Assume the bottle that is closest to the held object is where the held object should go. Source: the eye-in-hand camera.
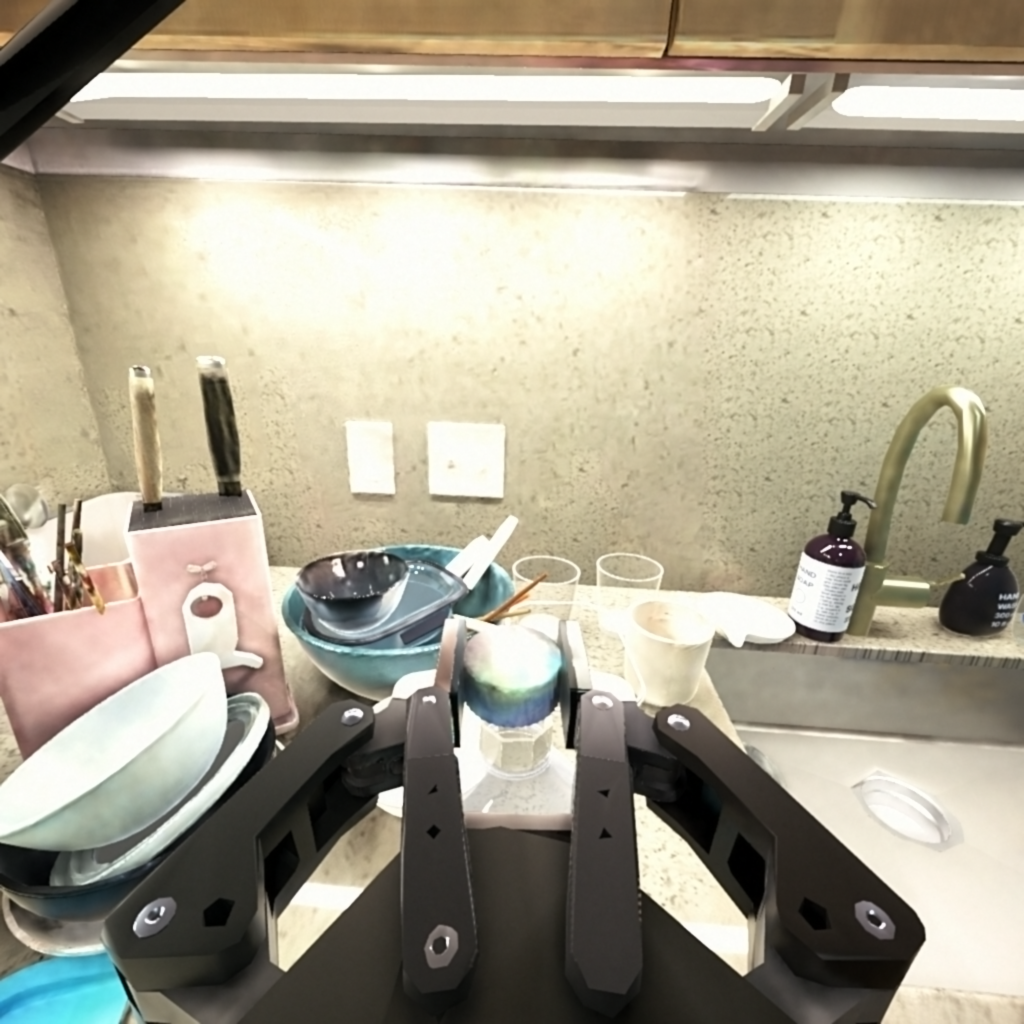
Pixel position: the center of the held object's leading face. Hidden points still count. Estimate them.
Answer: [511, 689]
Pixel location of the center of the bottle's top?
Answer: [515, 713]
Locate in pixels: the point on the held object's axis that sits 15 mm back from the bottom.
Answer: [513, 654]
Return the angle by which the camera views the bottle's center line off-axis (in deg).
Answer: 48.6 deg
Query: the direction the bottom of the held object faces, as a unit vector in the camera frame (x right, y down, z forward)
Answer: [-0.04, 0.92, 0.39]
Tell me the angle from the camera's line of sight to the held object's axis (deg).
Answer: 46.9 deg
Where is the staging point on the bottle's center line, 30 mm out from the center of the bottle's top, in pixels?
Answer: [519, 644]
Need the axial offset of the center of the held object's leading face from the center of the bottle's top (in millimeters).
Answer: 18.4 mm
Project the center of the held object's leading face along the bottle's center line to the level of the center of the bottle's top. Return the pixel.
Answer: [509, 732]
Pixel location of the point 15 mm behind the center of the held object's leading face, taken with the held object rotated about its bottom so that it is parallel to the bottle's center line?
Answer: [513, 651]
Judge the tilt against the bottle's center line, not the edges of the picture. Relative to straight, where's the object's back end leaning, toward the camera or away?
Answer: It's leaning toward the camera.
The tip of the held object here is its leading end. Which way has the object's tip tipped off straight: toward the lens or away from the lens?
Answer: Away from the lens, by 4.2°.
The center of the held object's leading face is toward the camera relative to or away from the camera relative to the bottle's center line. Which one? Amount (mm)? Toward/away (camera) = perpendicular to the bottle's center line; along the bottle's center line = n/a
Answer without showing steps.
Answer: toward, 9.2 mm
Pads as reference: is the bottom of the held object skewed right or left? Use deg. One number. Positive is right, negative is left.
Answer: -0.6
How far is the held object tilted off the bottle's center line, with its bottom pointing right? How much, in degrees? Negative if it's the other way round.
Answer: -0.2
